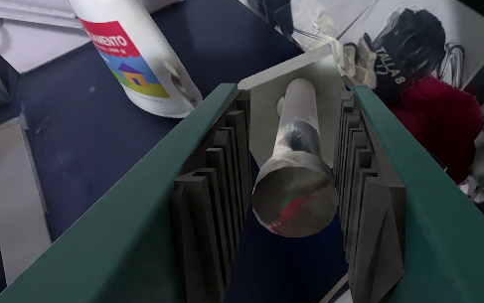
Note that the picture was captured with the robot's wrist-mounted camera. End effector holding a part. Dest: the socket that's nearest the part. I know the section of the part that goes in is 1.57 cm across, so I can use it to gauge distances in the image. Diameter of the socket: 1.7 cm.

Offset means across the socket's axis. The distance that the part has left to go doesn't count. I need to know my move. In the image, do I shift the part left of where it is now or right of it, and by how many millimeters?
Left of it, 4 mm

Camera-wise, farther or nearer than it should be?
Nearer

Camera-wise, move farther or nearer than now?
Farther
